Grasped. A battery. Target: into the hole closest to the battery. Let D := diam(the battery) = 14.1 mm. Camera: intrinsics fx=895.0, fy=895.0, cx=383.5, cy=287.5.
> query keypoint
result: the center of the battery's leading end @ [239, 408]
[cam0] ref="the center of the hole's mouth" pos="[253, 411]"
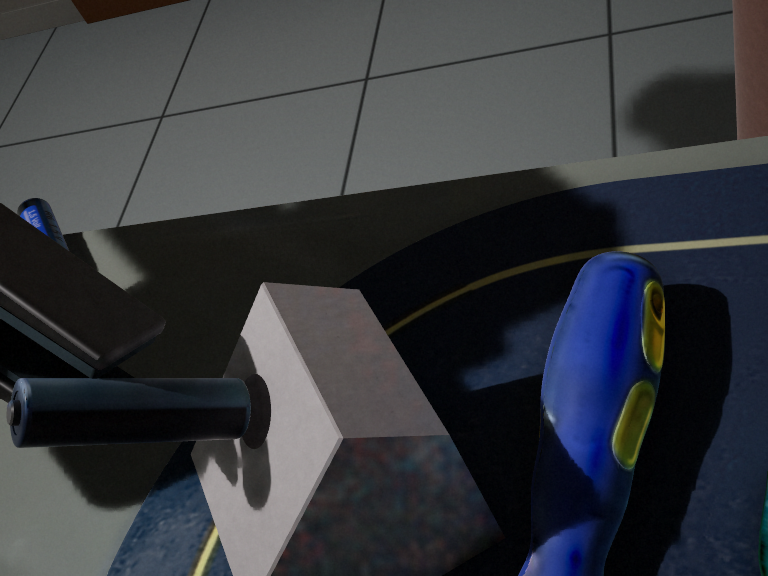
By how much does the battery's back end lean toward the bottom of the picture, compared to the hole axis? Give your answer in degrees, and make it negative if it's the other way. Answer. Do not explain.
1
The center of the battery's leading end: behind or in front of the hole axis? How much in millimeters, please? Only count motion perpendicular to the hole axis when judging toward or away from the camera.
Behind, 2.1 mm
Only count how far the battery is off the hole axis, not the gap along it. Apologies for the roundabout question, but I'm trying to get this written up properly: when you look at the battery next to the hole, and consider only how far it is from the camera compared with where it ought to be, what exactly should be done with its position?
Move it closer to the camera
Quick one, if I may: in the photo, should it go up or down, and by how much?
Down, 0.7 mm
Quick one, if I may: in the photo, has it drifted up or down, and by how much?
Up, 0.7 mm
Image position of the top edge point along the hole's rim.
[254, 373]
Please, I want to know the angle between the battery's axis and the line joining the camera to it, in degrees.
65 degrees
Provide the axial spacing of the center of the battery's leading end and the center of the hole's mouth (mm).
2.8 mm
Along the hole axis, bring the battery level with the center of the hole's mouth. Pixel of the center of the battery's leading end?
[250, 408]
